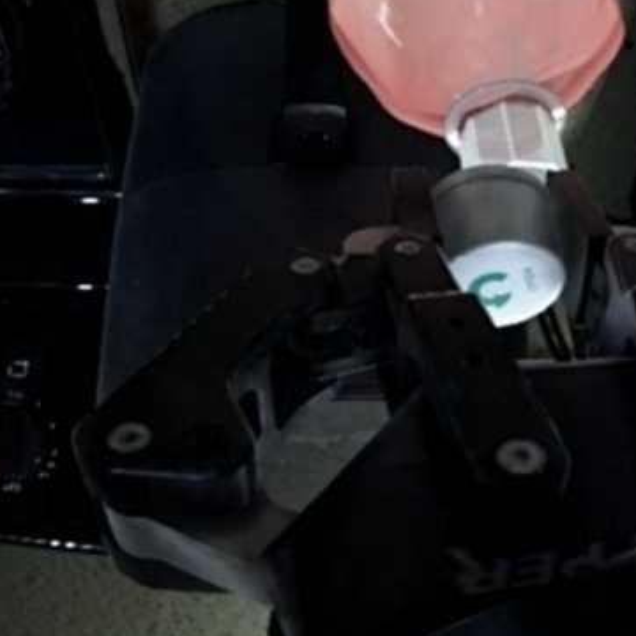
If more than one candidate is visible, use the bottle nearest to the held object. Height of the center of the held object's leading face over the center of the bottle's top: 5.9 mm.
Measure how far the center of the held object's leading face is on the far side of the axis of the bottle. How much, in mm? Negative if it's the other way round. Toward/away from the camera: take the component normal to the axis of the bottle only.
-3.6
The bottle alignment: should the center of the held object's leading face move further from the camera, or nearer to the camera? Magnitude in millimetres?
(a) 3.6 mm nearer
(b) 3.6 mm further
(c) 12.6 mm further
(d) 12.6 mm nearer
b
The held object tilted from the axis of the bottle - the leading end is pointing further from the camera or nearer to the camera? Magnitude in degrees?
9° further
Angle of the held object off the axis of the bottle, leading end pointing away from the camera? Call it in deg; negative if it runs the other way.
9
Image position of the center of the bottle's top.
(519, 194)
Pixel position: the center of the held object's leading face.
(486, 211)
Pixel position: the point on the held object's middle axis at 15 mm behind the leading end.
(494, 259)
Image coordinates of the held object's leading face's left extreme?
(421, 224)
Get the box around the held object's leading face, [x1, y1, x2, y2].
[421, 162, 550, 255]
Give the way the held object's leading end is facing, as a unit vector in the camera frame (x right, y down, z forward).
[0.00, -0.71, 0.71]
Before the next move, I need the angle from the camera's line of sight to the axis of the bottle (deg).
55
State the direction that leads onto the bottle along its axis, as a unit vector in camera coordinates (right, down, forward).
[-0.02, -0.81, 0.58]
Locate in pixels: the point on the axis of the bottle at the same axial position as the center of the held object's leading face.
(522, 213)
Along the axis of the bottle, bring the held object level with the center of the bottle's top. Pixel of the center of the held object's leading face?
(483, 191)
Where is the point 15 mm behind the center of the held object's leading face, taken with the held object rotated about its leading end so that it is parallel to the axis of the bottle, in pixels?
(494, 265)
